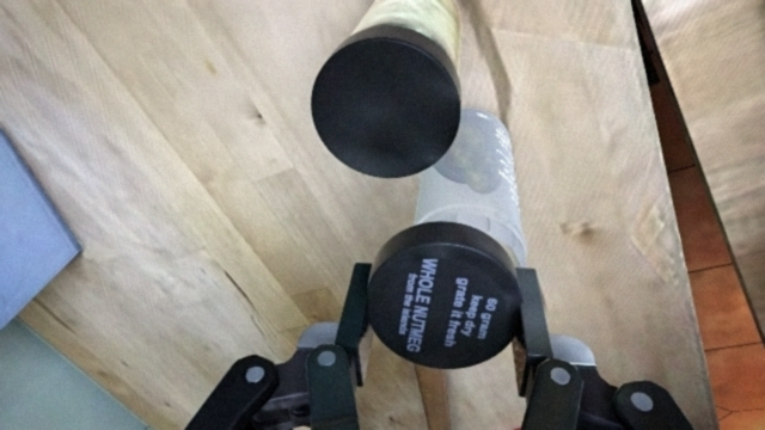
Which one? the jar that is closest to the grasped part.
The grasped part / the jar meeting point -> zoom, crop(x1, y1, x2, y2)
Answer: crop(290, 70, 600, 380)
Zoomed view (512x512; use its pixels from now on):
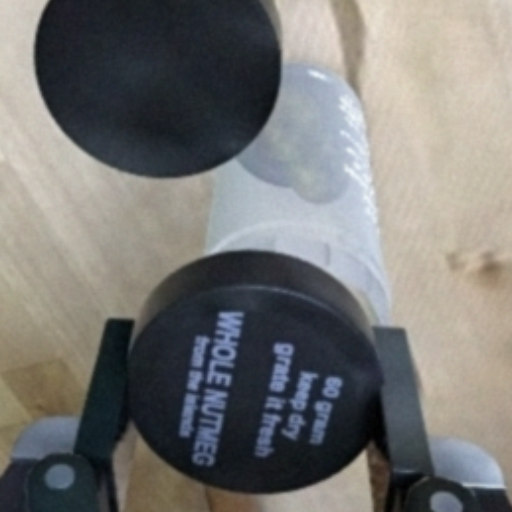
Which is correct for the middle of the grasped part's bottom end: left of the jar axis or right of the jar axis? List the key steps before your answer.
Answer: Leading end at (251, 357), jar at (289, 335)
Gap along the axis ≈ 18.8 mm
Pushed straight on, it lands at (256, 298)
Its miss has a component of 34.8 px left
Scale that way ≈ 4.43 px/mm
Offset = 34.8 / 4.43 = 7.9 mm
Answer: Left
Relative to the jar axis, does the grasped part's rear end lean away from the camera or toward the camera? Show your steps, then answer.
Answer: If it were straight, the grasped part would be seen about 44° from end-on
It's seen about 35° from end-on
Its rear end leans 44 - 35 = 9° toward the camera, so its leading end points away from the camera
Answer: Toward
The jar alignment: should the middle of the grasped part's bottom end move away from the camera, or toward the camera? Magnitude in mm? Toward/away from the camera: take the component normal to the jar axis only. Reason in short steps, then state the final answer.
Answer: Leading end at (251, 357), jar at (289, 335)
Gap along the axis ≈ 18.8 mm
Pushed straight on, it lands at (256, 298)
Its miss has a component of 34.1 px toward the camera
Scale that way ≈ 3.29 px/mm
Offset = 34.1 / 3.29 = 10.4 mm
Answer: Away, 10.4 mm
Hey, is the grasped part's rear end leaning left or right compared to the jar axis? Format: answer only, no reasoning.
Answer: Right
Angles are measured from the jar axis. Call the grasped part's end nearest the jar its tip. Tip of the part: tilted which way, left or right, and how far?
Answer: 3° to the left
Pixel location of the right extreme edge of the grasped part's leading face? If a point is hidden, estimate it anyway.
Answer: (377, 363)
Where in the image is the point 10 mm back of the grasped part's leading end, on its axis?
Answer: (251, 387)
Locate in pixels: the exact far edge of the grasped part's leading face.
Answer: (248, 451)
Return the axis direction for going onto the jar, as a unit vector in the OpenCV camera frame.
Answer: [0.16, -0.59, 0.79]
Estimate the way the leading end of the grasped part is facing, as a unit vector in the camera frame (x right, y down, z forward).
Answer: [0.11, -0.45, 0.89]
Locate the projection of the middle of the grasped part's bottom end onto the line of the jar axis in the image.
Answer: (287, 395)
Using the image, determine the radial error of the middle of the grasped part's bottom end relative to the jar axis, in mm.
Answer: 13.0 mm
